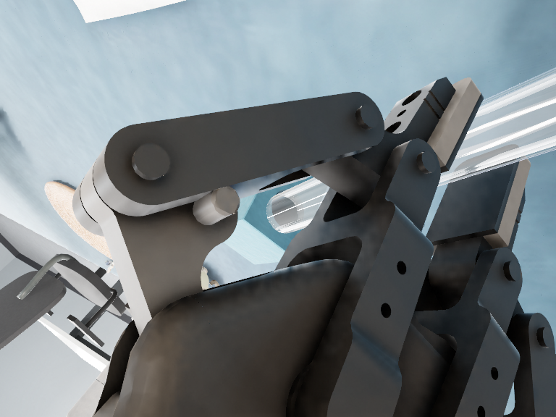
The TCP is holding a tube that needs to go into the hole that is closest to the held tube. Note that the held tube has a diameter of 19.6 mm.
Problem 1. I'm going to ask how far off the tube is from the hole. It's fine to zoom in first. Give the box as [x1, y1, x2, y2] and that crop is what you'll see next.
[260, 170, 360, 270]
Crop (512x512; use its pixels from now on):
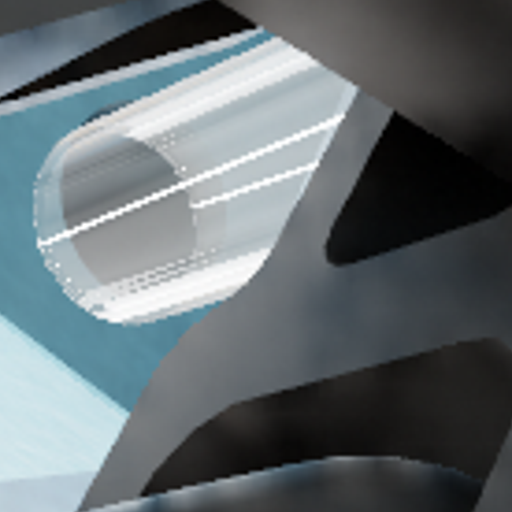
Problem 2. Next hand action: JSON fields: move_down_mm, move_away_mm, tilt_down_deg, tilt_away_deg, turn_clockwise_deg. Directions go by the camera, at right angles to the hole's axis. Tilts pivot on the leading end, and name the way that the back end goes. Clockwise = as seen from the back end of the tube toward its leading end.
{"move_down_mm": -1.4, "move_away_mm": 5.4, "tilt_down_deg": 4, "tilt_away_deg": 2, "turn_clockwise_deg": 0}
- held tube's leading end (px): [119, 223]
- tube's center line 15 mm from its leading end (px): [212, 187]
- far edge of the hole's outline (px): [222, 182]
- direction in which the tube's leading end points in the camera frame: [-0.55, 0.22, 0.81]
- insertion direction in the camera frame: [-0.59, 0.16, 0.79]
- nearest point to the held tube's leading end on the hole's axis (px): [158, 198]
